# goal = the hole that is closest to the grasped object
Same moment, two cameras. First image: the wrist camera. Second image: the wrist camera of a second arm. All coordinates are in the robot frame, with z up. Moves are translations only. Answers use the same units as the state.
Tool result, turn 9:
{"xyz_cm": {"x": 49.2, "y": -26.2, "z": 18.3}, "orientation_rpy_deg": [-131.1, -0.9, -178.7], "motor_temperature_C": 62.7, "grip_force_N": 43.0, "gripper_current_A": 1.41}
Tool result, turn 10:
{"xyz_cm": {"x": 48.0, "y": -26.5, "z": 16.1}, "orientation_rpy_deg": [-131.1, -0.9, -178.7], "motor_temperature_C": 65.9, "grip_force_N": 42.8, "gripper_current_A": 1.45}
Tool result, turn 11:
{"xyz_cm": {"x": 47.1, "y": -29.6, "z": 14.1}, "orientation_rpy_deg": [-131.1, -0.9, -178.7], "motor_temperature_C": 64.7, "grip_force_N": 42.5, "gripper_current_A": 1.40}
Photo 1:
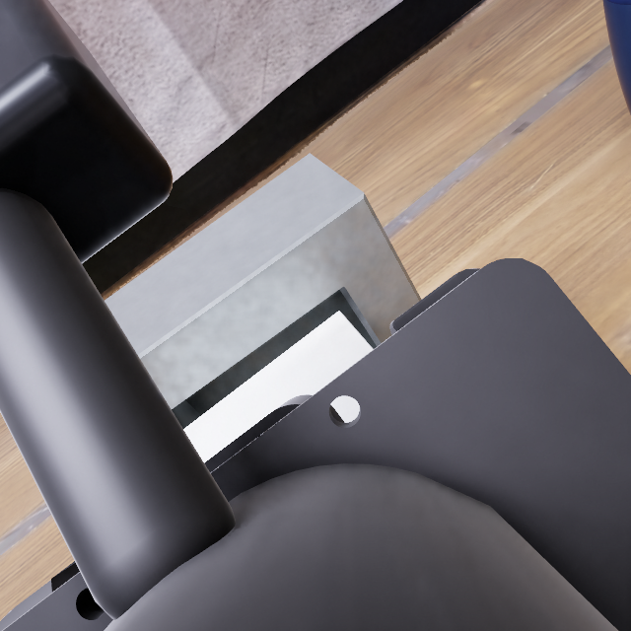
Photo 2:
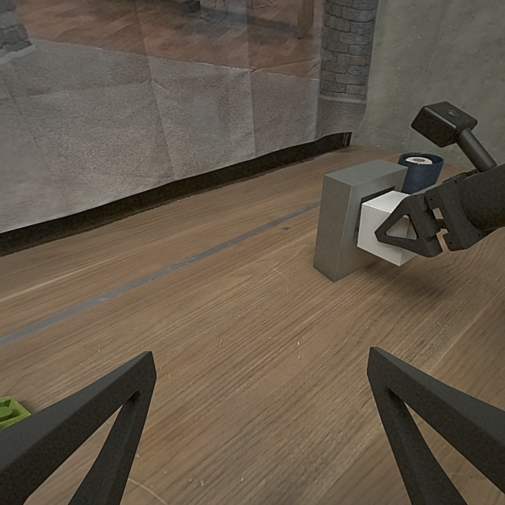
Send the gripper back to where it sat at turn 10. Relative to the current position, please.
{"x": 0.9, "y": 3.1, "z": 2.0}
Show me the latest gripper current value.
1.40 A
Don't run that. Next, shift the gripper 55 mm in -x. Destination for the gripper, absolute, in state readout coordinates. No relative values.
{"x": 41.6, "y": -29.6, "z": 14.1}
